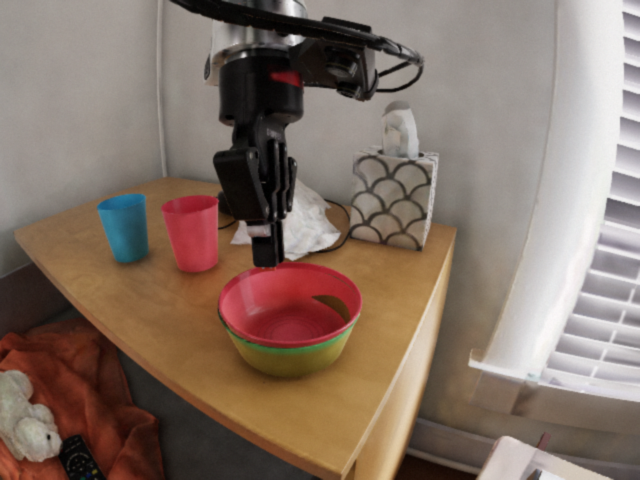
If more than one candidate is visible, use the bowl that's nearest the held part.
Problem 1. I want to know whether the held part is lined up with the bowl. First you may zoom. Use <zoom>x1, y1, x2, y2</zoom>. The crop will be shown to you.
<zoom>160, 130, 450, 420</zoom>
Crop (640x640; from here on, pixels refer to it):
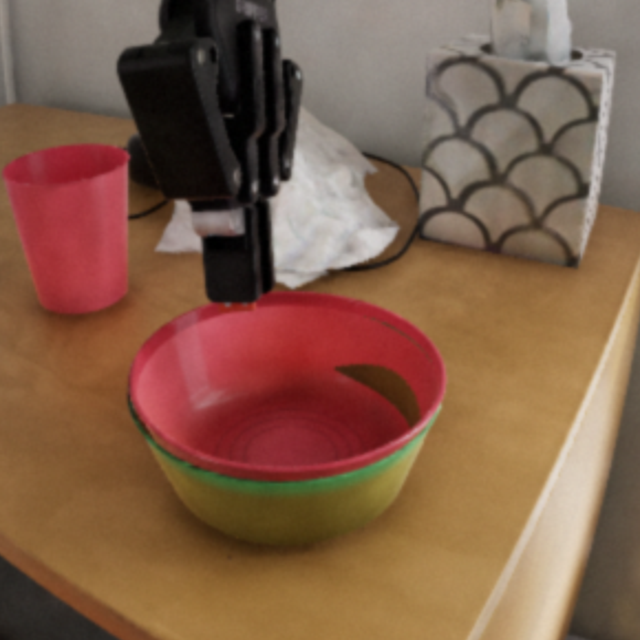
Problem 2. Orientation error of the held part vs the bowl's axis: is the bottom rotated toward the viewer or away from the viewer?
Toward
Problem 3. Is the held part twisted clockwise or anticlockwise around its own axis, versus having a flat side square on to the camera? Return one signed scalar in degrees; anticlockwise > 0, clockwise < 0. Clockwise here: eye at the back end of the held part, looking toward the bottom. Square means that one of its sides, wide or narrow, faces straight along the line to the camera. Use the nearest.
0
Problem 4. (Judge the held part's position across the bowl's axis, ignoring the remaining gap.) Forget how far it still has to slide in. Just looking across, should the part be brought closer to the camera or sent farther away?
closer
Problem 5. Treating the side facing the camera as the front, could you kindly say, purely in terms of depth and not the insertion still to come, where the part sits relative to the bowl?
Behind it
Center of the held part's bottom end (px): (237, 308)
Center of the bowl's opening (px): (286, 366)
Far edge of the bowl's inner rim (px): (279, 294)
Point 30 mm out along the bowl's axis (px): (284, 297)
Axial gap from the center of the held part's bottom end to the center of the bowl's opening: 11 mm
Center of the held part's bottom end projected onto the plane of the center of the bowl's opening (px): (238, 331)
